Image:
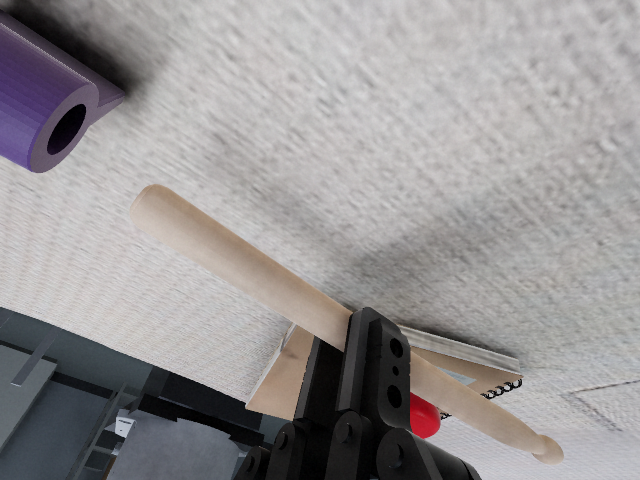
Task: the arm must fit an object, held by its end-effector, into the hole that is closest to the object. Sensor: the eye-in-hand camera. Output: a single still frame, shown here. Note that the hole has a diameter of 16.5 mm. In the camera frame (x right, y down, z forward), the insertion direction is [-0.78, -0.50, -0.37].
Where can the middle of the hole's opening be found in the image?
(67,129)
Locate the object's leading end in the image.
(138,197)
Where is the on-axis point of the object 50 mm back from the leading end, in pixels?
(272,281)
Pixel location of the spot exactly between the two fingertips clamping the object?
(356,344)
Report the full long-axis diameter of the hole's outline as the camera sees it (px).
60 px
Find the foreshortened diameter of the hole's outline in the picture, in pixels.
22 px
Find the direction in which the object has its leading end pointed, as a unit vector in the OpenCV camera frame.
[-0.76, -0.55, -0.35]
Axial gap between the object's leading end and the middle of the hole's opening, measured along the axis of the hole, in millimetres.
24 mm
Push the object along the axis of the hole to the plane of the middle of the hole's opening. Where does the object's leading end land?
(53,150)
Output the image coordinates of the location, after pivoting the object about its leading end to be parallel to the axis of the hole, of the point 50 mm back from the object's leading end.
(276,275)
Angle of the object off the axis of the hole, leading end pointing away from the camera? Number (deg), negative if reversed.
1
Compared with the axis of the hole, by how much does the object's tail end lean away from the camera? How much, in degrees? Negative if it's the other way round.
-1
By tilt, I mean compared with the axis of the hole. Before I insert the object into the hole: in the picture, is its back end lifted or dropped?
Dropped
